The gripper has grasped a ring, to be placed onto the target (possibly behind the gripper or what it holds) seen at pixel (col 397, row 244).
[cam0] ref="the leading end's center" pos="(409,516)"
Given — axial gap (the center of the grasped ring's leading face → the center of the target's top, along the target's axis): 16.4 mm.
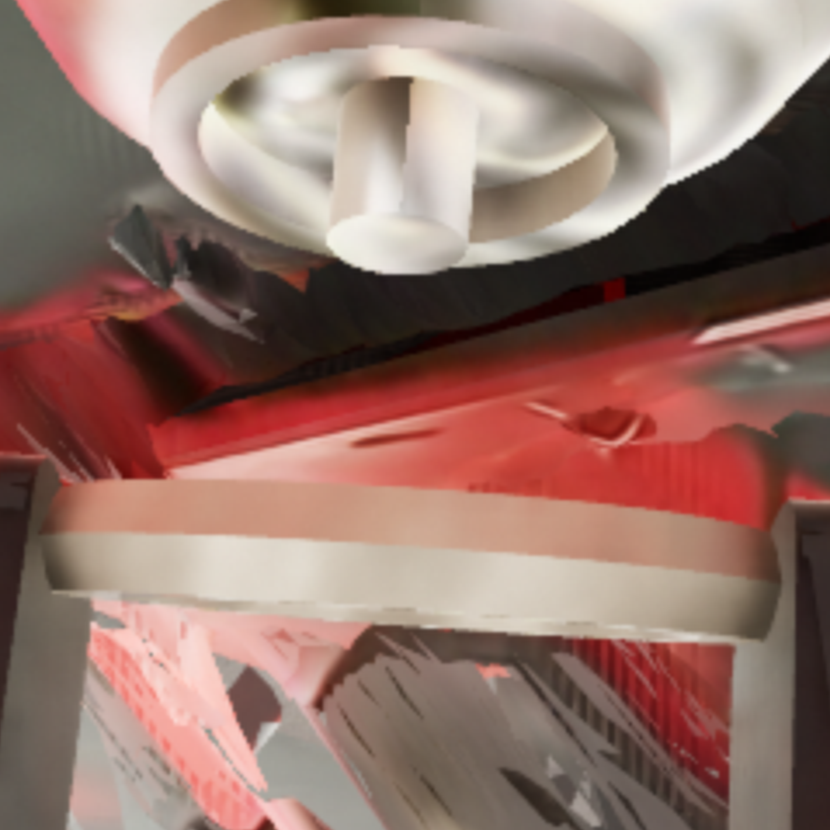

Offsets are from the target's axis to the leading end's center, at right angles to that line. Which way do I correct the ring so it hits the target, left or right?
left

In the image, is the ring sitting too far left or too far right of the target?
Right

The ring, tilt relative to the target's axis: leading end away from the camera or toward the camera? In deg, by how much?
Toward, 14°

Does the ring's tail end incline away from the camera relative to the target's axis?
Yes

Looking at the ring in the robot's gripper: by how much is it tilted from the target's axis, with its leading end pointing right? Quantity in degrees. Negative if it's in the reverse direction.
-1

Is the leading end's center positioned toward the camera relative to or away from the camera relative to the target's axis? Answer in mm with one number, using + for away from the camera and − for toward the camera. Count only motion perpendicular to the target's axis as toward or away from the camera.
0

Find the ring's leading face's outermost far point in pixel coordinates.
(403,538)

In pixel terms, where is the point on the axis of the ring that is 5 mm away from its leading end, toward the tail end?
(403,608)

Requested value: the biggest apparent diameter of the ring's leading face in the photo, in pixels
745 px

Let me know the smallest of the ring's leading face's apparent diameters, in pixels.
53 px

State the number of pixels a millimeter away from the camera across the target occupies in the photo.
7.6

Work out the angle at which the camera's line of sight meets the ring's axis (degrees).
86°

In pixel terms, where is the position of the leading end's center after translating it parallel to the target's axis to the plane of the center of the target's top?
(432,243)

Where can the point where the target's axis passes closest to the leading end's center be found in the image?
(372,516)
